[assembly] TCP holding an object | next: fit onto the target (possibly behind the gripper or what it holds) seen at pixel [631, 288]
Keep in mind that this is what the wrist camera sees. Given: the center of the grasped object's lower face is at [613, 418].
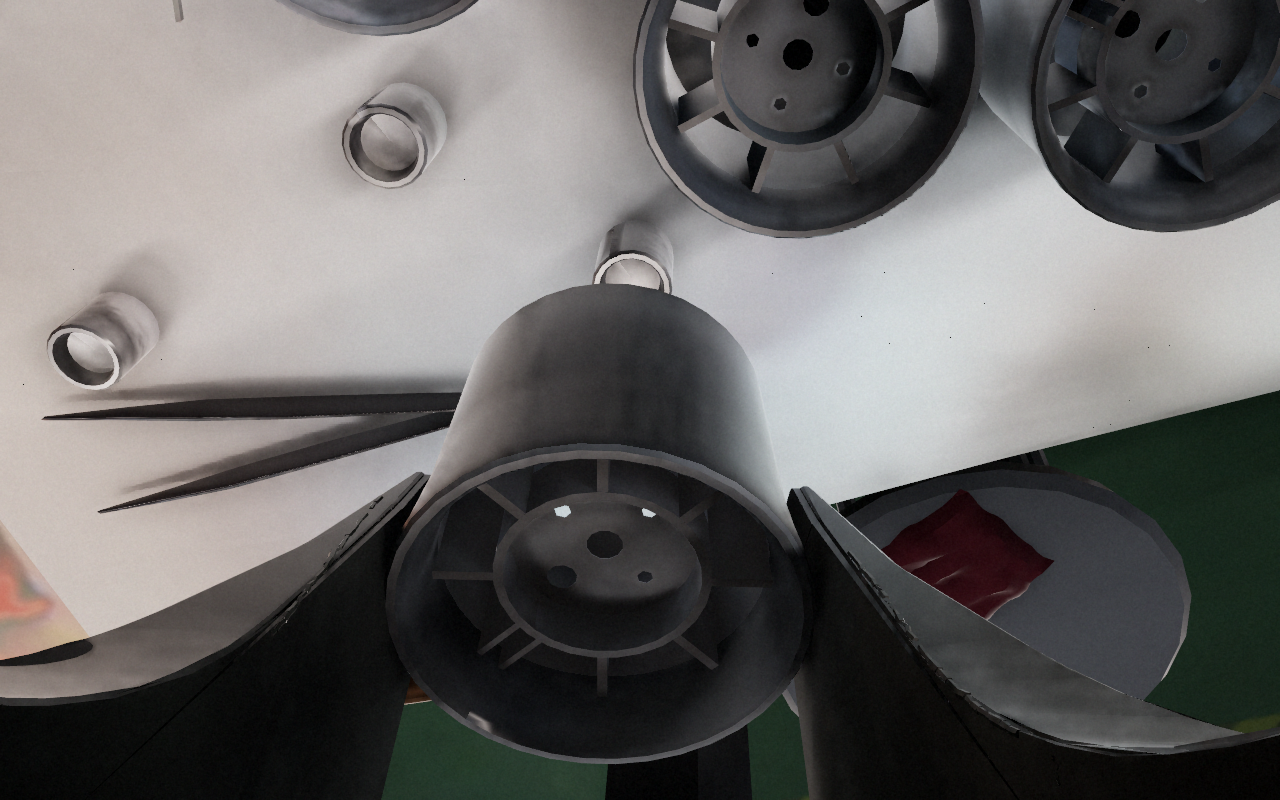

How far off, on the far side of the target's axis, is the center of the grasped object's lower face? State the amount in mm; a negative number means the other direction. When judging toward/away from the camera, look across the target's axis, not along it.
+1.9
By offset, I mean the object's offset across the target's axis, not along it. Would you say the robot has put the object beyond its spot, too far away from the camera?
Yes
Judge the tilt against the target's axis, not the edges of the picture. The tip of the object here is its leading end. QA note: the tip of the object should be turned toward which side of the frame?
Right
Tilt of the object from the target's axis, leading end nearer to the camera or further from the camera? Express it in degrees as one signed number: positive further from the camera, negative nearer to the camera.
-0.5
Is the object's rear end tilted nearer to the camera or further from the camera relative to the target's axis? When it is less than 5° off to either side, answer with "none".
none
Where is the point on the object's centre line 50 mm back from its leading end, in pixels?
[599, 624]
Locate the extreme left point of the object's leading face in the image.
[464, 401]
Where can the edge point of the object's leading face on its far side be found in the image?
[598, 533]
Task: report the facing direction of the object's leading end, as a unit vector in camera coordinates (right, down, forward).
[0.01, -0.52, 0.85]
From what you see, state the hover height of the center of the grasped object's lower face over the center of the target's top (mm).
51.0 mm
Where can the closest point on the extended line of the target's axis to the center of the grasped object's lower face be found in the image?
[616, 409]
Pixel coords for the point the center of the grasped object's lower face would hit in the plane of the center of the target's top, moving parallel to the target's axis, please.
[629, 296]
